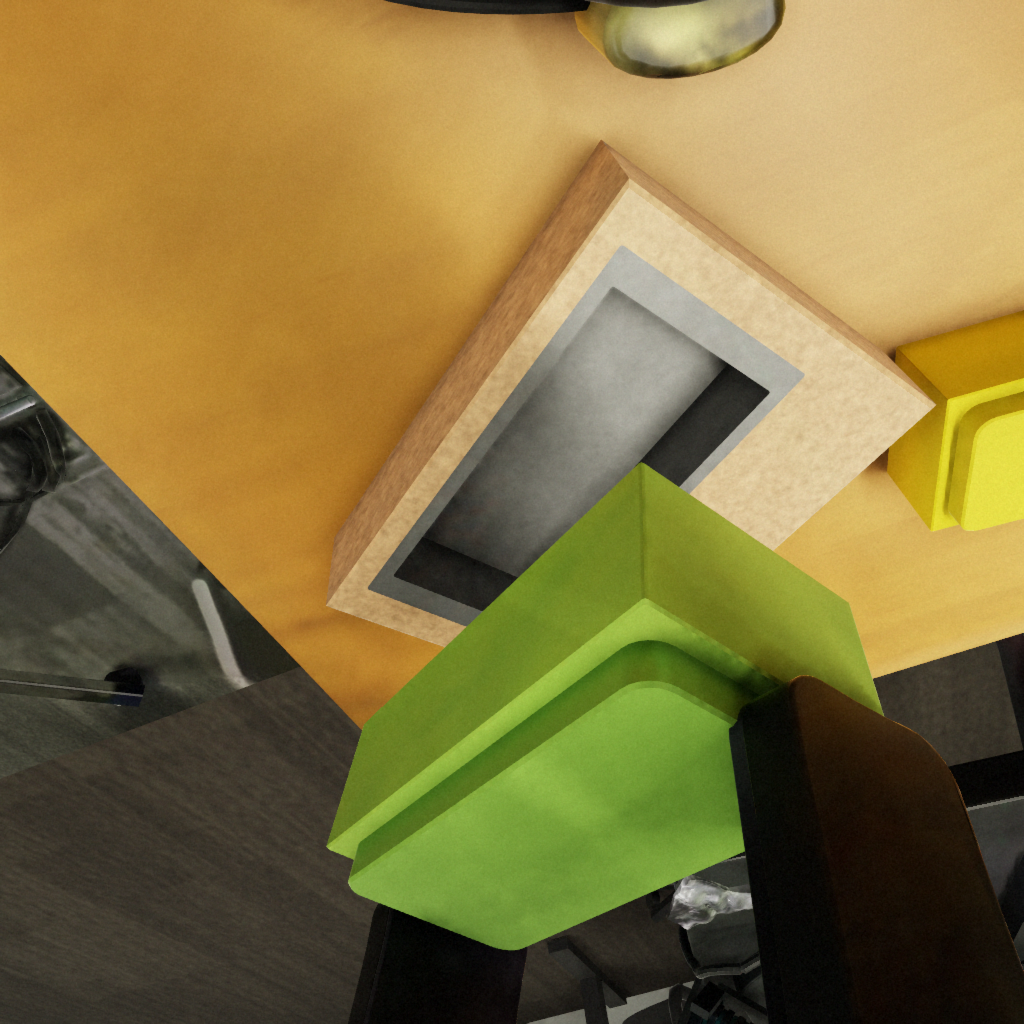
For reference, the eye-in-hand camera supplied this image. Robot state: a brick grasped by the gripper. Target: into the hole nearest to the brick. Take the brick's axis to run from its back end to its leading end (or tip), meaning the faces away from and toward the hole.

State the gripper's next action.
Tilt the brick's back end 12° right, pivoting on its leading end. Move the brick 5 mm right and 1 mm away from the camera. Then guide it straight in.

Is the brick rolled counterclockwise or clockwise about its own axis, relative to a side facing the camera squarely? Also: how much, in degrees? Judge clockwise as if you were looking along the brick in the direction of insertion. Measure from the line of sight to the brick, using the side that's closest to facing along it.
35° clockwise

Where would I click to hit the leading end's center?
(573, 671)

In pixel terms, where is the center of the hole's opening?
(568, 490)

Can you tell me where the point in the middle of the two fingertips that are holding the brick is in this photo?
(601, 784)

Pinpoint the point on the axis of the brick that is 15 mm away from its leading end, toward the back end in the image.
(566, 774)

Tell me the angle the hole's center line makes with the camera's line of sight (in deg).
39

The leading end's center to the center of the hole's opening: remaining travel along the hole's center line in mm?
39 mm

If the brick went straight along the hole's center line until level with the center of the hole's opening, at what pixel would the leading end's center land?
(537, 490)
